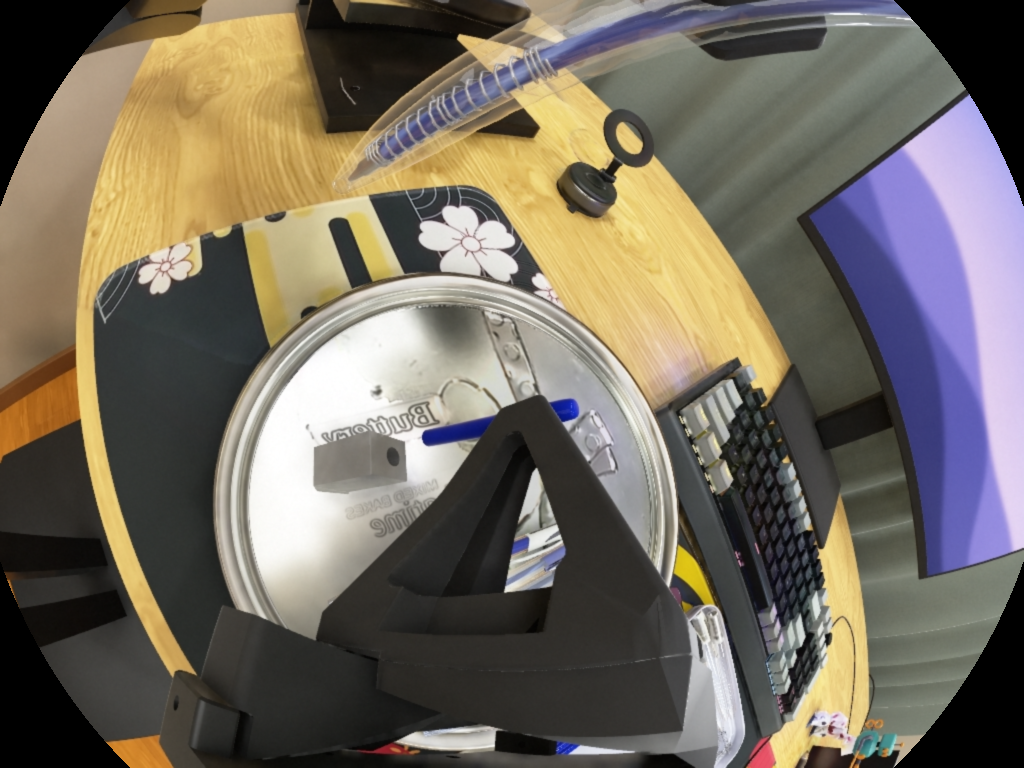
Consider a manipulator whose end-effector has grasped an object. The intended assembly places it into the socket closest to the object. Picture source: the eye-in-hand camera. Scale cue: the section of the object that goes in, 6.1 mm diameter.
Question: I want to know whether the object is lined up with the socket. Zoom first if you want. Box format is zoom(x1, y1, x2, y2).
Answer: zoom(340, 380, 500, 540)
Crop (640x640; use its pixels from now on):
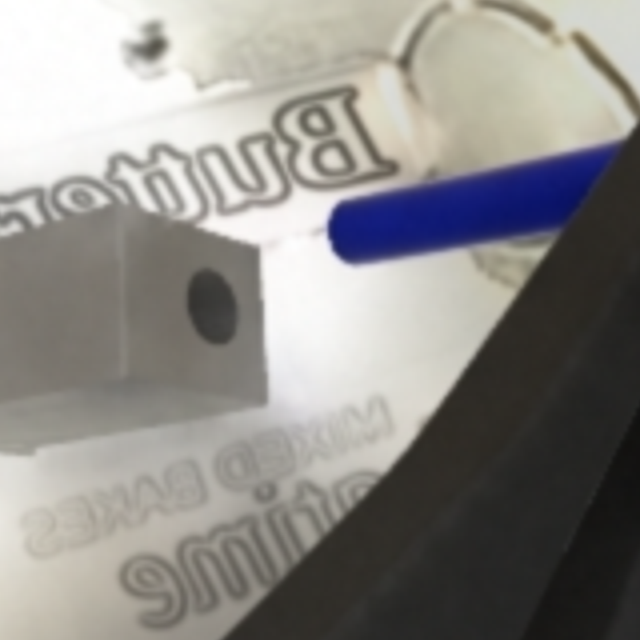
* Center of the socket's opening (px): (212, 307)
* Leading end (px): (349, 233)
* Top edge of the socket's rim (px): (202, 269)
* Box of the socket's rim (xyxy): [186, 268, 238, 345]
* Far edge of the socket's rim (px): (236, 300)
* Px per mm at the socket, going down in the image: 11.0
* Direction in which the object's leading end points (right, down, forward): [-0.85, 0.23, 0.48]
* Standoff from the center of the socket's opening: 0.0146 m
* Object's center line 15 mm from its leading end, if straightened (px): (493, 194)
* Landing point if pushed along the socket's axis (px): (225, 265)
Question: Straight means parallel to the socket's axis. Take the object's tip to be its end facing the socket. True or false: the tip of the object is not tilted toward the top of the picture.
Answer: False
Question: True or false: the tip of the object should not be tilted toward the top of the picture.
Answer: True
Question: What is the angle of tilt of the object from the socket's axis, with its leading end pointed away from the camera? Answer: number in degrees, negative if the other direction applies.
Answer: 9
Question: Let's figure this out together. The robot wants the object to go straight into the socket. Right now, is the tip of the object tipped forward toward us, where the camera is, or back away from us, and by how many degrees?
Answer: Back away from us, 9 degrees.
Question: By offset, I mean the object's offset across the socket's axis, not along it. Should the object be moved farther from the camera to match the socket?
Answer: No
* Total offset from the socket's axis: 0.0048 m
